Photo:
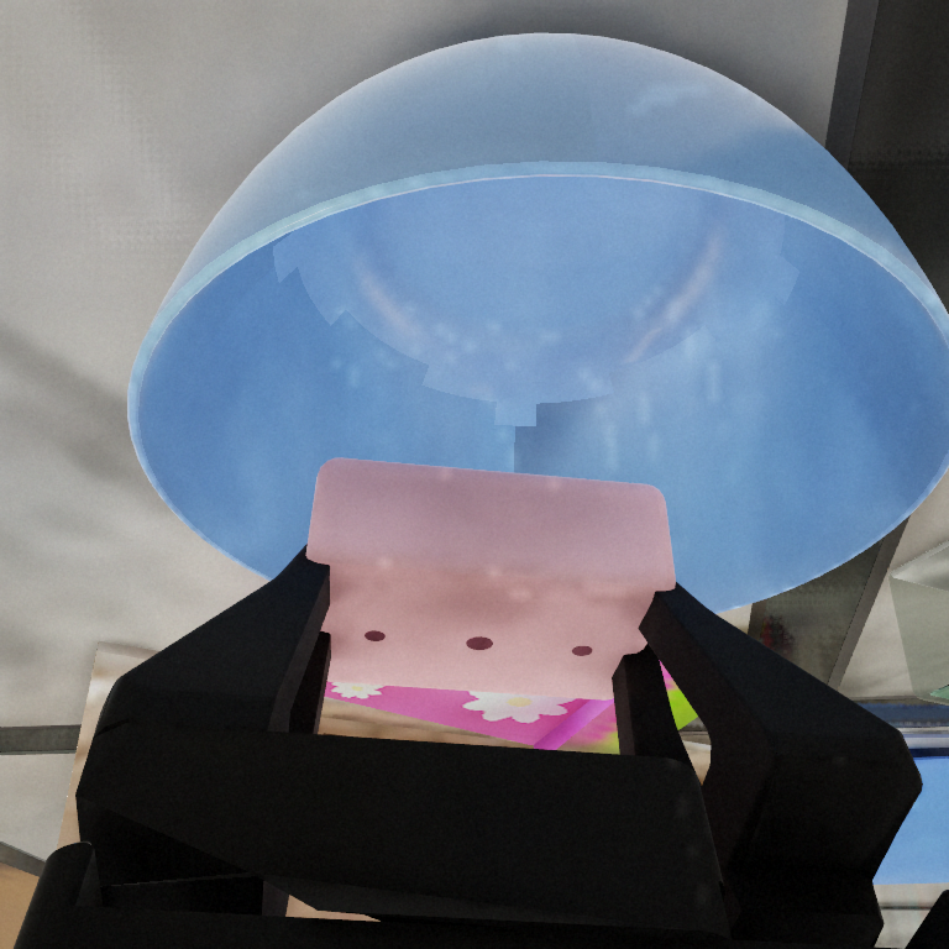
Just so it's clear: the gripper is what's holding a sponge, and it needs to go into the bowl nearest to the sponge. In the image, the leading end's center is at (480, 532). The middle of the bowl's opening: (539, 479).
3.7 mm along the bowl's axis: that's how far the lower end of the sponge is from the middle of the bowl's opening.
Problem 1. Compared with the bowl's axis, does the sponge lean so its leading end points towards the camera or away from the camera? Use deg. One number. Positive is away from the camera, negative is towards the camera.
6.0

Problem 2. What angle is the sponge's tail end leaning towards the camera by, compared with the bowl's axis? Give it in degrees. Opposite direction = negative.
6.0

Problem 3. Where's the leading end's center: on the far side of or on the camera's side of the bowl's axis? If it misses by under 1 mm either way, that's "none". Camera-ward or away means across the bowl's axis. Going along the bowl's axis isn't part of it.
Far side

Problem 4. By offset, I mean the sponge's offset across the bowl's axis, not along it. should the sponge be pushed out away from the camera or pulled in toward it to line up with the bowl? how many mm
pulled in toward the camera, 14 mm

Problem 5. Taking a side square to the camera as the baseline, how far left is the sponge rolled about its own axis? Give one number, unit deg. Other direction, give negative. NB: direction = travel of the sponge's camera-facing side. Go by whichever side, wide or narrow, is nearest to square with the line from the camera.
-6.8

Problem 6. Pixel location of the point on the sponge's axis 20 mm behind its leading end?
(479, 621)

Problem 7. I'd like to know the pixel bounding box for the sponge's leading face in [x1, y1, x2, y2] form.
[323, 450, 662, 600]

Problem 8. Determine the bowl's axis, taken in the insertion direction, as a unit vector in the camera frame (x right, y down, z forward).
[0.02, -0.85, 0.53]

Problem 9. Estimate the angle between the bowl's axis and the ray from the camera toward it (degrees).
58.1°

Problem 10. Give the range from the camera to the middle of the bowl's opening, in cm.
18.9 cm

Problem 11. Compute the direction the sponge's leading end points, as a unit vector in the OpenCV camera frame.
[0.01, -0.79, 0.62]

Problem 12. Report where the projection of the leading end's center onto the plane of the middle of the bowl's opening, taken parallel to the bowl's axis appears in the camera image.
(481, 516)

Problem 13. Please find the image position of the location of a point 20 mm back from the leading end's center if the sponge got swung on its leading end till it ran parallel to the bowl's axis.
(479, 627)

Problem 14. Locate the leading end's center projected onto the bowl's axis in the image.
(539, 496)
